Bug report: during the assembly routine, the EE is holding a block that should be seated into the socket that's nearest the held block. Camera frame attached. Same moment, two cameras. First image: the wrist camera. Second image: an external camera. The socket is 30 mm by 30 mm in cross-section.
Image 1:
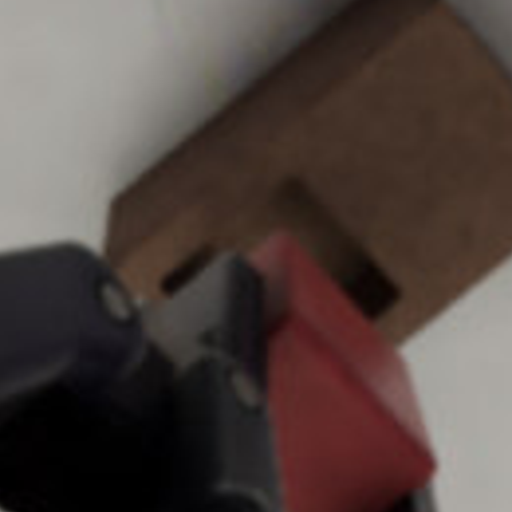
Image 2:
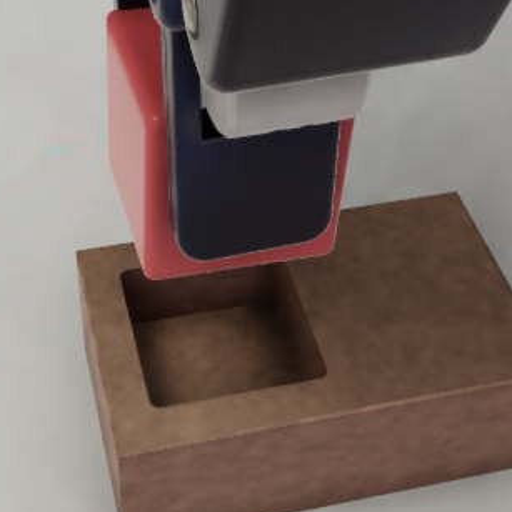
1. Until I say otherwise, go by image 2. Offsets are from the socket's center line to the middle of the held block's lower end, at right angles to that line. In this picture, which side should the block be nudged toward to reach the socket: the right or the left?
It should be nudged toward the right.
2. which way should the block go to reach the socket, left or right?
right
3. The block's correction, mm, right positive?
2 mm
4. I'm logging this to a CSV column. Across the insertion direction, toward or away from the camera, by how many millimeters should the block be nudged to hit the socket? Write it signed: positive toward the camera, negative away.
3
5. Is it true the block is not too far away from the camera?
No
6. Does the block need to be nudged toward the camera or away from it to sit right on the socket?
Toward it
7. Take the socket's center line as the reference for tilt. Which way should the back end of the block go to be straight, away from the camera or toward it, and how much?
Toward the camera, 5 degrees.
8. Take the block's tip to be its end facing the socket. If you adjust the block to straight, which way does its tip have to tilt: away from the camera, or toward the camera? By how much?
Away from the camera, 5 degrees
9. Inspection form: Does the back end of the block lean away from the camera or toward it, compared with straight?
The back end leans 5° away from the camera.
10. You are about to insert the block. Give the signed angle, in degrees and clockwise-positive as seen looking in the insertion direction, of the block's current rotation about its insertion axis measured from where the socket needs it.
-2°
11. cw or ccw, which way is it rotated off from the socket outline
ccw
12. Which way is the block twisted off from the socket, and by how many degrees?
Counterclockwise, 2°
